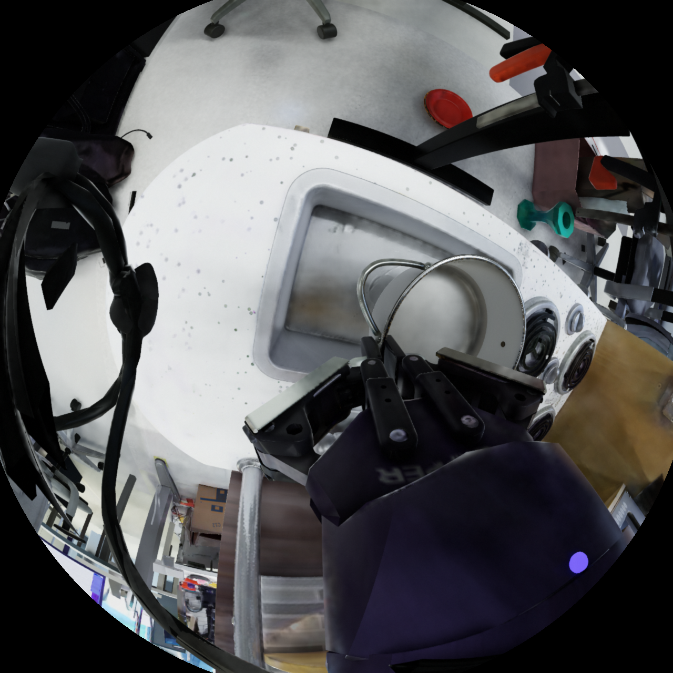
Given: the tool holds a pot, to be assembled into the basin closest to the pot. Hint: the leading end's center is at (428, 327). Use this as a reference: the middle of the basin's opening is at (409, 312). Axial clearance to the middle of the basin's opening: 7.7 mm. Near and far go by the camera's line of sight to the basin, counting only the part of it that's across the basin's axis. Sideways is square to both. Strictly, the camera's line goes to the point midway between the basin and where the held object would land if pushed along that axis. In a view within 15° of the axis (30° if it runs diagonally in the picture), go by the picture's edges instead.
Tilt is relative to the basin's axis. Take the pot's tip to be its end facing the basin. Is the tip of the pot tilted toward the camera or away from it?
away
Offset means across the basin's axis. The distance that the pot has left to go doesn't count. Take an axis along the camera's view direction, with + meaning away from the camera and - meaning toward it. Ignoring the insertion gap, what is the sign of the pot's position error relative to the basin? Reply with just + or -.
+
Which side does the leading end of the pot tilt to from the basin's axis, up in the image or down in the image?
Down
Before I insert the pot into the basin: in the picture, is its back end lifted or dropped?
Lifted
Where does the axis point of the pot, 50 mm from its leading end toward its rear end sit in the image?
(458, 344)
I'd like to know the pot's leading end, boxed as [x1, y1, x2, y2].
[374, 270, 472, 378]
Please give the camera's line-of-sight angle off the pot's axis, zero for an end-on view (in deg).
32°
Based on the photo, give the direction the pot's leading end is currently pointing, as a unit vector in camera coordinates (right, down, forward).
[-0.12, -0.29, 0.95]
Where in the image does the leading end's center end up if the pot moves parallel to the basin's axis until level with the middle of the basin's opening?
(424, 323)
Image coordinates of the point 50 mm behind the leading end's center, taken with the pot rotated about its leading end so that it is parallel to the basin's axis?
(456, 353)
